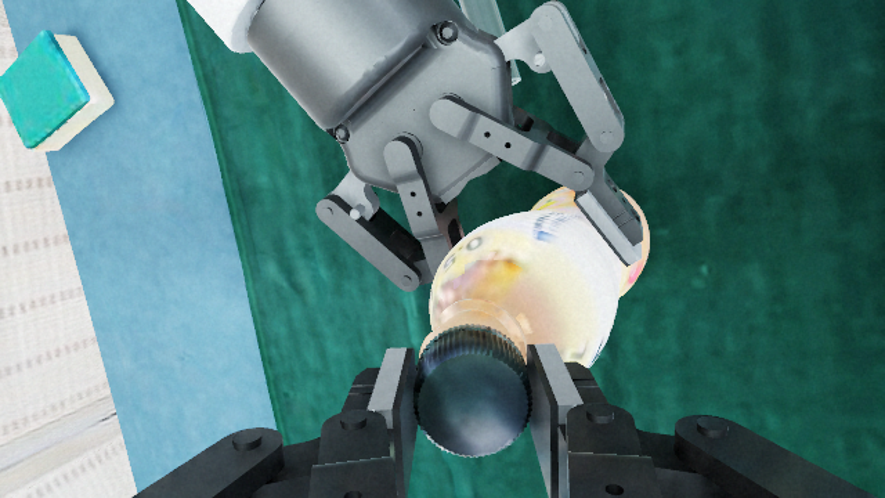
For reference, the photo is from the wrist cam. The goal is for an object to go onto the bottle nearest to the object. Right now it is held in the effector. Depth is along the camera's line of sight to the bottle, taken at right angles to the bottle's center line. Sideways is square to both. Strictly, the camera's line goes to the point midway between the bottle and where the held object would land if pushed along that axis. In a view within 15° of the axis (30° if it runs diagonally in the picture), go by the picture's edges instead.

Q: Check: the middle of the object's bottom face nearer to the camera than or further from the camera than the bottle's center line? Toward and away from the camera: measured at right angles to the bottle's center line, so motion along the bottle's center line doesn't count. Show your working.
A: Leading end at (471, 376), bottle at (457, 367)
Gap along the axis ≈ 8.8 mm
Pushed straight on, it lands at (482, 364)
Its miss has a component of 19.9 px nearer to the camera
Scale that way ≈ 3.0 px/mm
Offset = 19.9 / 3.0 = 6.6 mm
Answer: nearer

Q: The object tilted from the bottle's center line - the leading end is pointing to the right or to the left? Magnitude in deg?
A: left, 17 deg

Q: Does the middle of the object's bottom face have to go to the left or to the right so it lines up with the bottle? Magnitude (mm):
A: left, 4.5 mm

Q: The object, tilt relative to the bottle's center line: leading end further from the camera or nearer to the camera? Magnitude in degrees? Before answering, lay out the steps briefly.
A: Leading end at (471, 376)
10 mm back along its center line: (472, 393)
If it were straight, that would be at (456, 392)
The difference has a component of 9.1 px nearer to the camera
At about 3.31 px/mm, that's 9.1 / 3.31 = 2.7 mm
Its rear end leans asin(2.7 / 10) = 16° that way, so its leading end points further from the camera
Answer: further, 16 deg

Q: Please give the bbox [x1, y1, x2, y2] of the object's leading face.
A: [415, 323, 527, 428]

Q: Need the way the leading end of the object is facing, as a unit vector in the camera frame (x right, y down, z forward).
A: [0.02, -0.20, 0.98]

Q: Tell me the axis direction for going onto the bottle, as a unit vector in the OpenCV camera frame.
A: [0.42, -0.21, 0.88]

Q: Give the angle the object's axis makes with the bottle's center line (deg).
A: 23 deg
